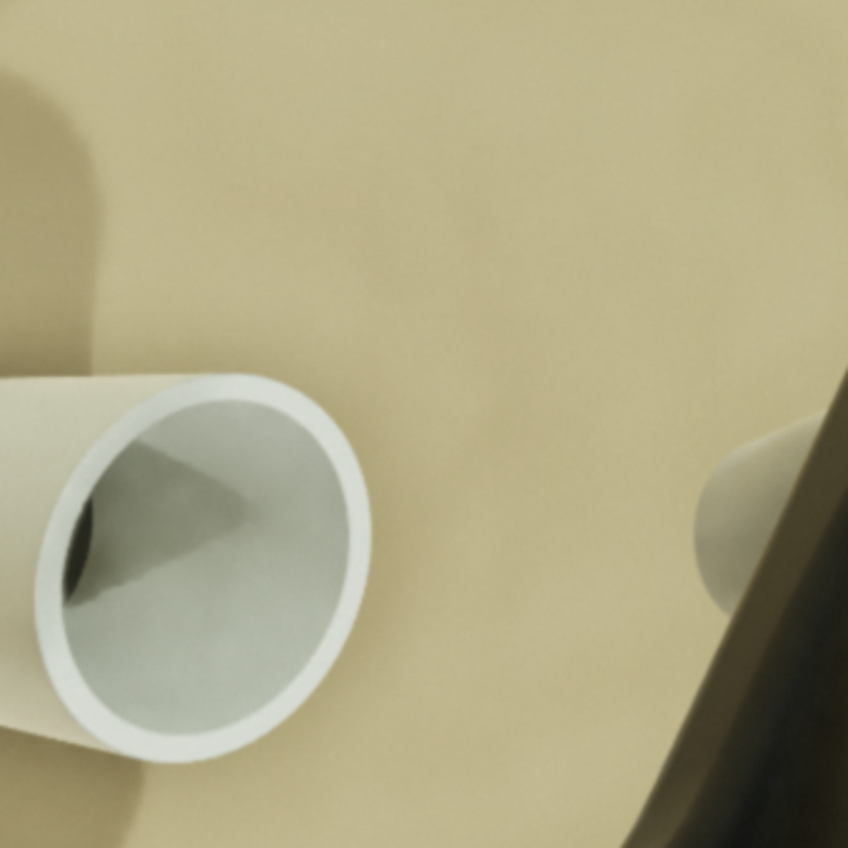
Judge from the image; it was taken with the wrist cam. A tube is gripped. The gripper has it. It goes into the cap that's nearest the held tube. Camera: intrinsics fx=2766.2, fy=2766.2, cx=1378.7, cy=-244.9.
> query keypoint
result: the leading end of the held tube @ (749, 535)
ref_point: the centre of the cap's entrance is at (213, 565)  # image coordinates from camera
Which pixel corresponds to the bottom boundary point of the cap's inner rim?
(177, 734)

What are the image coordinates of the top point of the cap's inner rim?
(248, 401)

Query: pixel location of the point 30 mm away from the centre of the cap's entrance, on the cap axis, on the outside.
(754, 625)

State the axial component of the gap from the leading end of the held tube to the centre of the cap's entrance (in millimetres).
22.2

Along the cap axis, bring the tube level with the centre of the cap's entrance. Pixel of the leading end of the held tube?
(372, 502)

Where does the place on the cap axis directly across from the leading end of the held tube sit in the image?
(596, 607)

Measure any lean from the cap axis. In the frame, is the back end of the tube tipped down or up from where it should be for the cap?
up

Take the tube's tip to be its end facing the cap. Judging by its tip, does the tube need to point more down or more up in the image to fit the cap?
up

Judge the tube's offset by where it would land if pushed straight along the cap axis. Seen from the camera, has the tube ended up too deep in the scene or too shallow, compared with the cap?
Too deep

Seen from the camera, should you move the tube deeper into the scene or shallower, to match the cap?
Shallower
